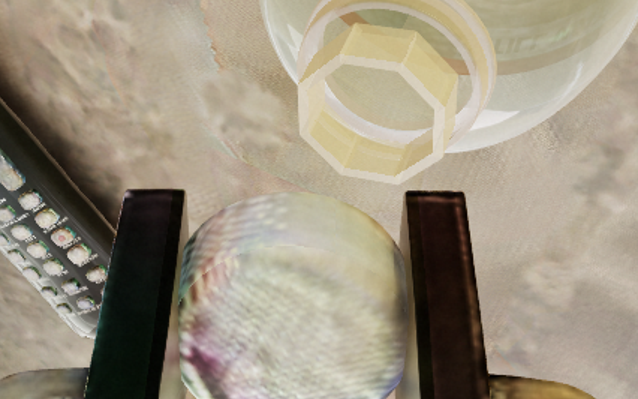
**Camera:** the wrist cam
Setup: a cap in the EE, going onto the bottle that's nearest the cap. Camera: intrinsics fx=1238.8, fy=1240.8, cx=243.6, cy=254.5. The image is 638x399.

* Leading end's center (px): (291, 291)
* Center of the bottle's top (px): (369, 121)
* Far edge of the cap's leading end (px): (258, 377)
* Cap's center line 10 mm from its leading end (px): (290, 346)
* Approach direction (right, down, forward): [0.34, -0.65, 0.68]
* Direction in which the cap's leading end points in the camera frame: [0.04, -0.57, 0.82]
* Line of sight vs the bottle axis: 39°
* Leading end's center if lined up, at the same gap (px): (287, 300)
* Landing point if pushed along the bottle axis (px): (373, 112)
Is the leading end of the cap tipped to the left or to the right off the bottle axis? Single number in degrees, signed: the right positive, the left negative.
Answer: -14
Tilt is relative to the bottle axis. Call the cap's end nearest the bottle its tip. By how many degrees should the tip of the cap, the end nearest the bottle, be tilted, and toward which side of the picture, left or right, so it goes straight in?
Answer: 14° to the right
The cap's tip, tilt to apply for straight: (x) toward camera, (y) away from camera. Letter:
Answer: x
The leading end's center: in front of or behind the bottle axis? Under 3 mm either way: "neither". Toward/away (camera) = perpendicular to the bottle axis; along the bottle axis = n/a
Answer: neither
